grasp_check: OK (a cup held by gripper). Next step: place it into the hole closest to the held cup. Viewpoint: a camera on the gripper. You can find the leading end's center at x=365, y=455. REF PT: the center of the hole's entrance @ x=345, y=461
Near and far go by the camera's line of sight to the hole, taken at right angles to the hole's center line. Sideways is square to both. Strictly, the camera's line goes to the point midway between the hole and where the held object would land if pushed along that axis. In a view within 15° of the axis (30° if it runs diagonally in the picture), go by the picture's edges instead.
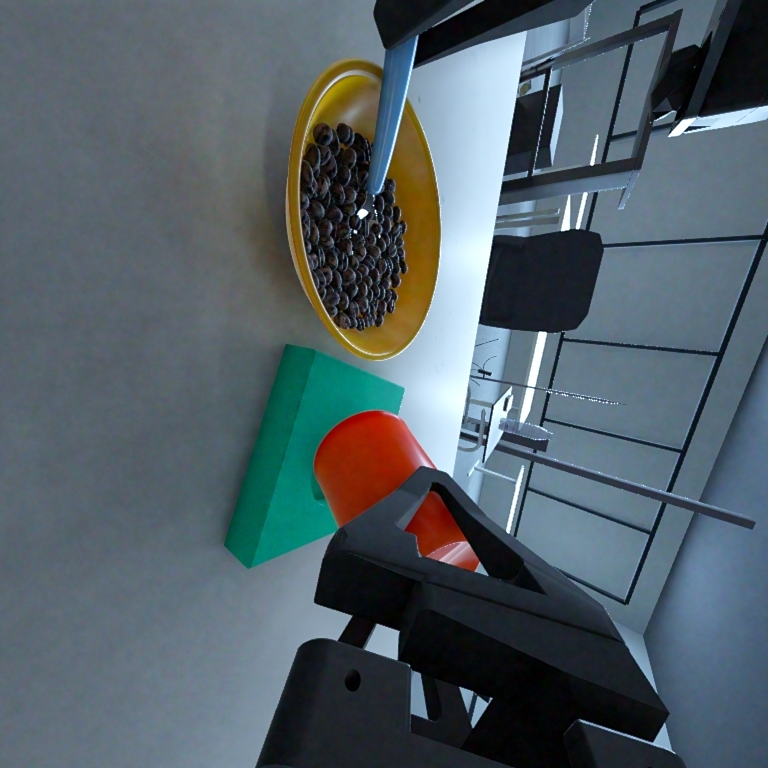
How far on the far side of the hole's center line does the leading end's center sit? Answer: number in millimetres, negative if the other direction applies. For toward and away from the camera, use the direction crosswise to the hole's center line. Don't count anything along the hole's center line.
-21

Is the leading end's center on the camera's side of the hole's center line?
yes

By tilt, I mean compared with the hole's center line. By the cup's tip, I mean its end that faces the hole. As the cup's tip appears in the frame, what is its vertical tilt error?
Tip tilted up

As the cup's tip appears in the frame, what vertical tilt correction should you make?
Tip tilted down

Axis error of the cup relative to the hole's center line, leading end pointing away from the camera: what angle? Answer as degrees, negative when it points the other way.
+21.3

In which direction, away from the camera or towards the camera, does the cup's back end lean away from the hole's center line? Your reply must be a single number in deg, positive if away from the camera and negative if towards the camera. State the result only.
-21.3
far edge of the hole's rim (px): x=366, y=469
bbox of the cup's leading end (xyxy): [313, 410, 410, 495]
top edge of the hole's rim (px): x=364, y=420
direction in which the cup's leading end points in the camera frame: [-0.40, -0.39, 0.83]
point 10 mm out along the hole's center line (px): x=355, y=466
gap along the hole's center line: 27 mm
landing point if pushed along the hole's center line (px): x=336, y=442
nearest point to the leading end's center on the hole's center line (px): x=373, y=474
